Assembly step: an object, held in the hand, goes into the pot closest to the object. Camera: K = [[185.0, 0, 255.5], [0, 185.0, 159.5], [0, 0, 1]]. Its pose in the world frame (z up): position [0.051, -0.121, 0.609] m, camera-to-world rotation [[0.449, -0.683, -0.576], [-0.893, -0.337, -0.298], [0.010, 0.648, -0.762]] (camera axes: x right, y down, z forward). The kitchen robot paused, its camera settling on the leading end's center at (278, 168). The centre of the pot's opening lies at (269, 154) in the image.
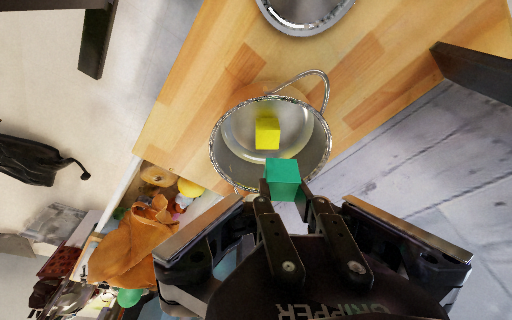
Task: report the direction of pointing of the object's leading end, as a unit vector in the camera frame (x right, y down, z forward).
[0.00, -0.71, 0.71]

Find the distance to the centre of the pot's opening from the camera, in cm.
20.1 cm

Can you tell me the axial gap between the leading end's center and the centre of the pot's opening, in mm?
21.5

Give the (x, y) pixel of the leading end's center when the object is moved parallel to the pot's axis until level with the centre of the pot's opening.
(276, 154)

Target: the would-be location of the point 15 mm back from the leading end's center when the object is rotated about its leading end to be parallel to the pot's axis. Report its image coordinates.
(280, 179)

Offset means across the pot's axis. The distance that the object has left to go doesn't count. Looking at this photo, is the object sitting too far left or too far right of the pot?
It's sitting too far right.

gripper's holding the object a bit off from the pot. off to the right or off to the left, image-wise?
to the right

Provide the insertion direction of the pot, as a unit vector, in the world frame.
[0.00, 0.00, -1.00]

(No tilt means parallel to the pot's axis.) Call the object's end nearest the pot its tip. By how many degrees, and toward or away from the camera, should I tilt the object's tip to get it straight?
4 degrees, away from the camera.

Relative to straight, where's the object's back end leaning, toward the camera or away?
It's leaning away from the camera.

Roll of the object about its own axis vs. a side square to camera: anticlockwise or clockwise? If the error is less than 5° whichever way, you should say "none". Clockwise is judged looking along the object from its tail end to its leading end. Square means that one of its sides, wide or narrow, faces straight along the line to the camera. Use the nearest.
Clockwise

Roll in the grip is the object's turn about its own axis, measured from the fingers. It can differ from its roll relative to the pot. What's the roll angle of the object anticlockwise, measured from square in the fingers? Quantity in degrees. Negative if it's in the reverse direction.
-2

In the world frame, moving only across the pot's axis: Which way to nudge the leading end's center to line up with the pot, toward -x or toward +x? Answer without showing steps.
-x

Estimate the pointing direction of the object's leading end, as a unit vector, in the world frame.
[0.08, 0.02, -1.00]

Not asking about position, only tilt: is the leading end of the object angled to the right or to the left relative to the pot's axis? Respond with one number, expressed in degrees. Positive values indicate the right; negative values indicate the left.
1
